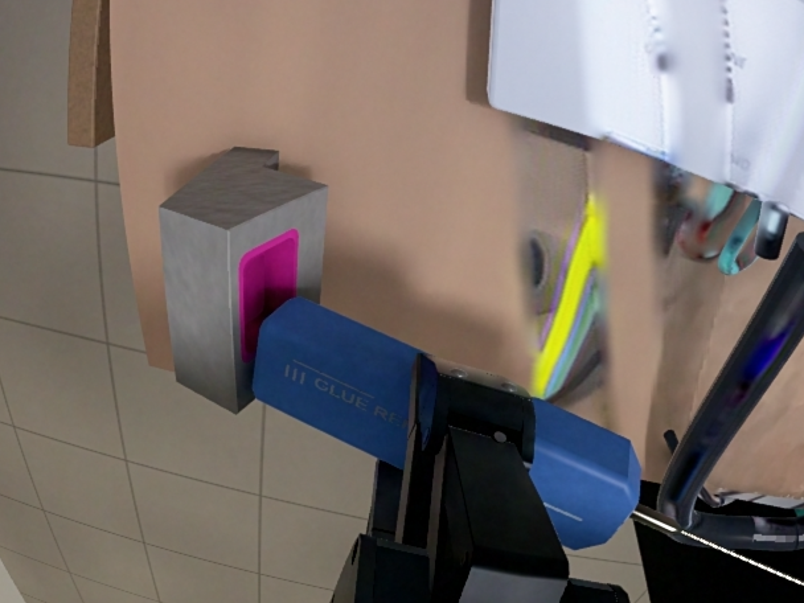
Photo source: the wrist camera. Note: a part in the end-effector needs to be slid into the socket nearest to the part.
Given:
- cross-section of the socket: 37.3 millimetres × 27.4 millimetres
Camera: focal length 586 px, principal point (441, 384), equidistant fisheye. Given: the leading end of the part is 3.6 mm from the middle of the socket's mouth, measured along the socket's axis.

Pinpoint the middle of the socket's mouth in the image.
(269, 296)

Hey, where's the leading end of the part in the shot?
(271, 344)

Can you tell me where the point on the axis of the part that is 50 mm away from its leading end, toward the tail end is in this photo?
(396, 403)

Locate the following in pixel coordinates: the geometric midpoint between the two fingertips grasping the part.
(433, 420)

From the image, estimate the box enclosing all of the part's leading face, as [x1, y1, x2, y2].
[249, 293, 293, 396]

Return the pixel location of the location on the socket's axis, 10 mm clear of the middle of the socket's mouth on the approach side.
(292, 305)

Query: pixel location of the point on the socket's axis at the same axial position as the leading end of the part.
(277, 299)

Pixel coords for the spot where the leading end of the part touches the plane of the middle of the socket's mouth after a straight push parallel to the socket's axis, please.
(263, 341)

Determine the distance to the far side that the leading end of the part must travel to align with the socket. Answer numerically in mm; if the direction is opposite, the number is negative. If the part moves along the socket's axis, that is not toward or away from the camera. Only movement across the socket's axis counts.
-8.2

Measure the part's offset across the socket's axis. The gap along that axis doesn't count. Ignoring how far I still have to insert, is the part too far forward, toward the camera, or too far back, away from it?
It's too far back.

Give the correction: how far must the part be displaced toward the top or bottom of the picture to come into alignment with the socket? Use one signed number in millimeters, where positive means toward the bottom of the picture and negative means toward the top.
-15.6 mm

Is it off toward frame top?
No

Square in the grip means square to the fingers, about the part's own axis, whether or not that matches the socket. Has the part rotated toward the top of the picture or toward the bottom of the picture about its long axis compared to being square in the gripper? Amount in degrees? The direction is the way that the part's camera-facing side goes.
Down, 5°

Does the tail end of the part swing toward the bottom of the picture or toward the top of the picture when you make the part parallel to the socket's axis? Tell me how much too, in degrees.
Up, 1°

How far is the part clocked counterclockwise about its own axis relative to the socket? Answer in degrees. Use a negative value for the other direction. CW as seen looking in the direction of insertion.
-2

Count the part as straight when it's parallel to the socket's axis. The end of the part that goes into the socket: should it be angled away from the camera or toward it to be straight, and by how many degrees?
Away from the camera, 11°

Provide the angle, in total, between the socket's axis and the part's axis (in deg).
11°
